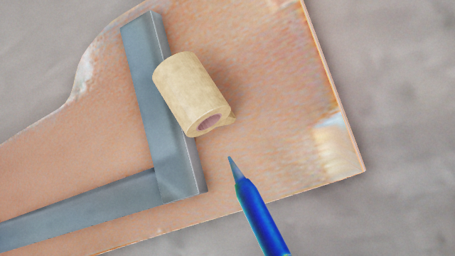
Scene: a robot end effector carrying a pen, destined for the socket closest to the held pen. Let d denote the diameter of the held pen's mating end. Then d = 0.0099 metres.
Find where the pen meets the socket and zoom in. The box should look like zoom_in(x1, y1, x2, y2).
zoom_in(150, 90, 280, 220)
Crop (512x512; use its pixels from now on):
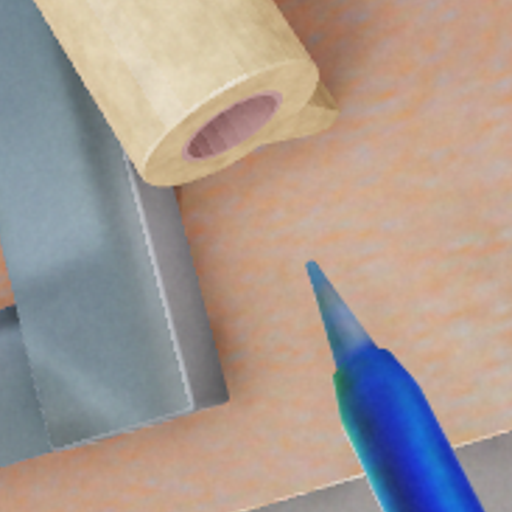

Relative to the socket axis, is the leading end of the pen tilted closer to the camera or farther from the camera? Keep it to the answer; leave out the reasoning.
farther

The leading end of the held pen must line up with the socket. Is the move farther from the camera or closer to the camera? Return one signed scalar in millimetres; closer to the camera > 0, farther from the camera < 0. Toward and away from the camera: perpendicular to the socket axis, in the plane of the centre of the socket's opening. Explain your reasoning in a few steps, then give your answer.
Leading end at (310, 263), socket at (232, 126)
Gap along the axis ≈ 26.2 mm
Pushed straight in, it lands at (215, 114)
Its miss has a component of 19.4 px closer to the camera
Scale that way ≈ 2.25 px/mm
Offset = 19.4 / 2.25 = 8.6 mm
Answer: -8.6

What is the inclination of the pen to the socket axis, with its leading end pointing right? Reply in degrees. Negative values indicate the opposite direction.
5

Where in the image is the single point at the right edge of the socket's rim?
(275, 98)

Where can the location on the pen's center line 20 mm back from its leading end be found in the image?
(367, 378)

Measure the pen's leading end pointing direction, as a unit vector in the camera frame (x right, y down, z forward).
[-0.37, -0.71, 0.60]

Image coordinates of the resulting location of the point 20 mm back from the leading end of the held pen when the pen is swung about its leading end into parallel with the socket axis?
(387, 385)
